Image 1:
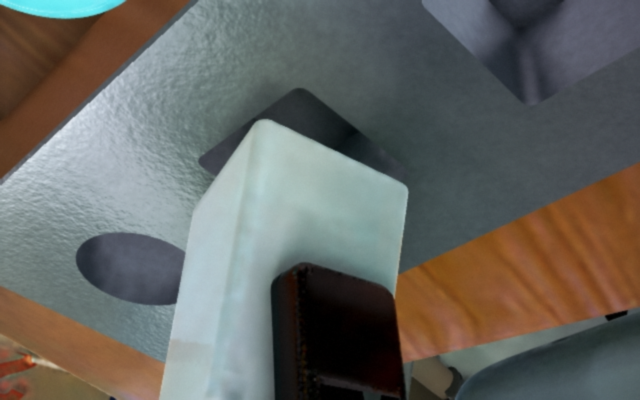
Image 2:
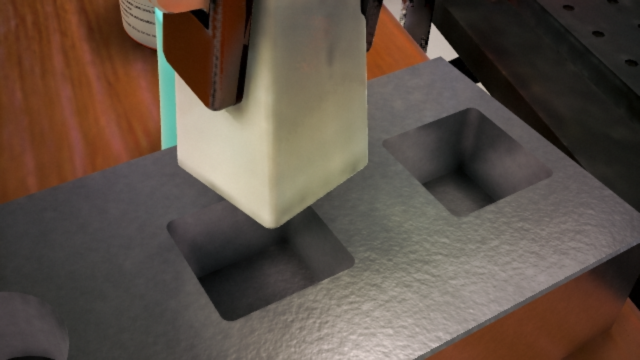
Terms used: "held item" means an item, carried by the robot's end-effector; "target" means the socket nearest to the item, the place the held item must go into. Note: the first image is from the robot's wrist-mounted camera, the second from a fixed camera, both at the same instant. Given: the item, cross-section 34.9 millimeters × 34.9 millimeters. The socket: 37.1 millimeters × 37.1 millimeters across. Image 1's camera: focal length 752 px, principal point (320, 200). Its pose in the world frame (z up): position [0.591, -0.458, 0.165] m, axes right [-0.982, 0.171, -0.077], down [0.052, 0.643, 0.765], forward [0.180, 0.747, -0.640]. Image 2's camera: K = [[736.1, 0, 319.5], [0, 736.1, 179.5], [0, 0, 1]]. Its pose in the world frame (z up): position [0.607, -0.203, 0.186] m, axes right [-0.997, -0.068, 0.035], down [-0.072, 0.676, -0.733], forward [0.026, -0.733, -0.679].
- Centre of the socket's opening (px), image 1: (302, 167)
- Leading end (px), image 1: (297, 198)
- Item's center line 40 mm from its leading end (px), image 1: (271, 366)
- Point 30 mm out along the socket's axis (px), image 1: (289, 271)
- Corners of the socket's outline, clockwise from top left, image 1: (193, 161), (299, 83), (413, 173), (304, 234)
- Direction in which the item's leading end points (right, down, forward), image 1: [0.10, -0.74, 0.66]
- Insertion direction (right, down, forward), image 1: [0.08, -0.76, 0.64]
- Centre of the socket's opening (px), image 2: (259, 243)
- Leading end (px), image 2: (273, 164)
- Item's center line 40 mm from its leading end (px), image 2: (269, 21)
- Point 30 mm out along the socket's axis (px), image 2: (256, 155)
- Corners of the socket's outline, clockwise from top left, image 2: (163, 223), (286, 176), (359, 264), (225, 324)
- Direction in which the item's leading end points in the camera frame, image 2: [-0.02, 0.76, 0.65]
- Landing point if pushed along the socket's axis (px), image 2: (273, 215)
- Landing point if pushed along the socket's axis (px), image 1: (305, 136)
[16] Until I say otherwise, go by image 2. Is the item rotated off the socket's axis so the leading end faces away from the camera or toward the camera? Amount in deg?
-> Toward, 2°
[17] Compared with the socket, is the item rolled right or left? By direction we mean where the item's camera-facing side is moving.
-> Right
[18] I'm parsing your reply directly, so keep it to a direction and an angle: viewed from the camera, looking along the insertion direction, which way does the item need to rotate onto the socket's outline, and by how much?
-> clockwise 15°
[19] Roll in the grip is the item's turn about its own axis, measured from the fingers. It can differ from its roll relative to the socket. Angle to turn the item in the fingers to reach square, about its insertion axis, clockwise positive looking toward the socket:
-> +8°
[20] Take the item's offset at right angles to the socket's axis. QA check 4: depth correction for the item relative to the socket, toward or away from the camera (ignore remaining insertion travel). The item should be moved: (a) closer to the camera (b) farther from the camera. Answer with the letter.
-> a
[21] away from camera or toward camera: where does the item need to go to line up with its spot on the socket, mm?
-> toward camera, 9.8 mm
